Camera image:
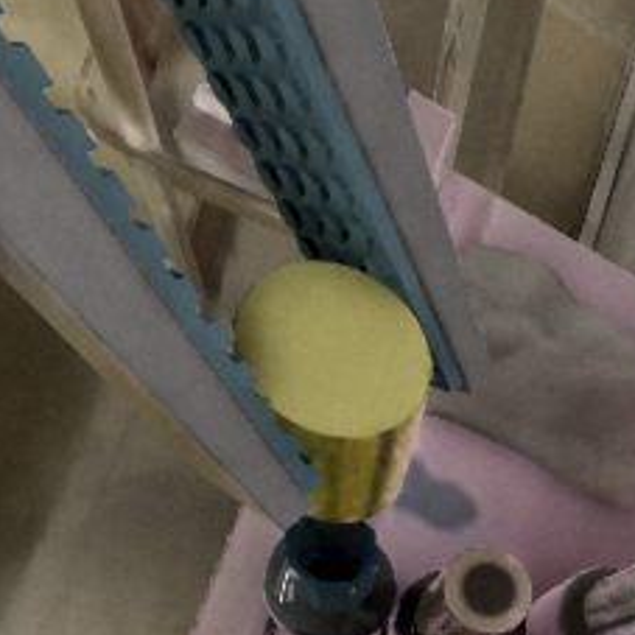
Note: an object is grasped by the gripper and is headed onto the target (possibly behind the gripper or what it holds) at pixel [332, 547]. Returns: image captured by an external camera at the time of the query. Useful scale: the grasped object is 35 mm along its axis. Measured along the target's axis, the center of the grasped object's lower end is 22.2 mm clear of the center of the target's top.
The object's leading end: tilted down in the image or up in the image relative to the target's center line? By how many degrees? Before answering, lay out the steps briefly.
Leading end at (335, 457)
30 mm back along its center line: (336, 369)
If it were straight, that would be at (336, 373)
The difference has a component of 4.2 px up in the image
At about 8.22 px/mm, that's 4.2 / 8.22 = 0.5 mm
Its tail end leans asin(0.5 / 30) = 1° that way, so its leading end points down in the image
=> 1° down
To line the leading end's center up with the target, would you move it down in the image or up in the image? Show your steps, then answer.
Leading end at (335, 457), target at (332, 547)
Gap along the axis ≈ 22.2 mm
Pushed straight on, it lands at (334, 497)
Its miss has a component of 50.6 px up in the image
Scale that way ≈ 5.38 px/mm
Offset = 50.6 / 5.38 = 9.4 mm
=> down
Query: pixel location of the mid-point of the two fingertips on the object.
(333, 399)
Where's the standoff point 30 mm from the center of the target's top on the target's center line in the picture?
(332, 502)
